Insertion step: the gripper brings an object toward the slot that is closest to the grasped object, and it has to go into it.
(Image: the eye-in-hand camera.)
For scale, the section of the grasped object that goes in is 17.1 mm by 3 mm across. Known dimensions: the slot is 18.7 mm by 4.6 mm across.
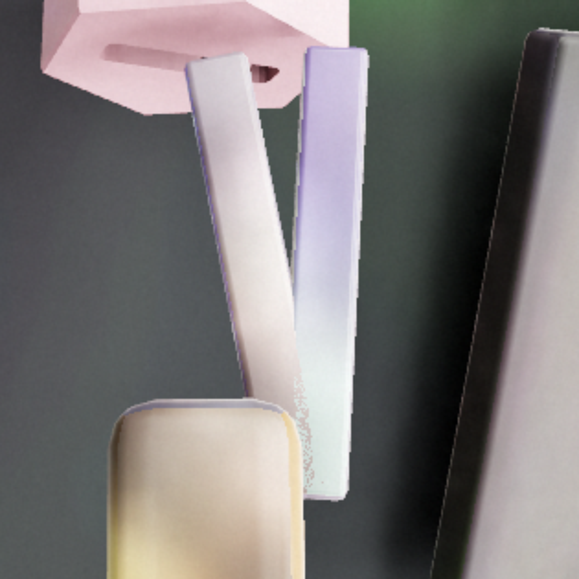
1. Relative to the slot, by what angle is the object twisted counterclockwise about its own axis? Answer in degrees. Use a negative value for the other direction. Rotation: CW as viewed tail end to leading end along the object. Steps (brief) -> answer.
Across its leading end, its midline runs from [185, 52] to [367, 47]
Matched to the slot, that would run from [190, 38] to [358, 61]
So it's rolled about 21° counterclockwise
Answer: 21
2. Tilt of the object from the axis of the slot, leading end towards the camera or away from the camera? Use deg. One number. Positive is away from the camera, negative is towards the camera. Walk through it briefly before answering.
If it were straight, the object would be seen about 67° from end-on
It's seen about 67° from end-on
Its tail end leans 67 - 67 = 0°
Answer: 0
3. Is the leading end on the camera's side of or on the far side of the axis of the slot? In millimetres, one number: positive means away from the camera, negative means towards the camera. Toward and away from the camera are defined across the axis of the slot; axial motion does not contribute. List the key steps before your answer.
Leading end at [276, 49], slot at [190, 64]
Gap along the axis ≈ 3.0 mm
Pushed straight in, it lands at [276, 19]
Its miss has a component of 44.9 px towards the camera
Scale that way ≈ 4.14 px/mm
Offset = 44.9 / 4.14 = 10.8 mm
Answer: -10.8
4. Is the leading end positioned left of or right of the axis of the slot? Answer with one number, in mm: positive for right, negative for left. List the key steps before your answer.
Leading end at [276, 49], slot at [190, 64]
Gap along the axis ≈ 3.0 mm
Pushed straight in, it lands at [276, 19]
Its miss has a component of 85.4 px right
Scale that way ≈ 10.17 px/mm
Offset = 85.4 / 10.17 = 8.4 mm
Answer: 8.4
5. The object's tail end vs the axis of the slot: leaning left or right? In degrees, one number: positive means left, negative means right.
-1
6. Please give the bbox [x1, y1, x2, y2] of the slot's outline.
[96, 42, 283, 84]
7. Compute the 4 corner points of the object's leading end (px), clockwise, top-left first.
[185, 45], [368, 41], [366, 54], [186, 58]
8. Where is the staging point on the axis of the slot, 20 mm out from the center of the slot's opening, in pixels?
[185, 253]
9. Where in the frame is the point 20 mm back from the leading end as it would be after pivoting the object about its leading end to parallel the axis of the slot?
[272, 256]
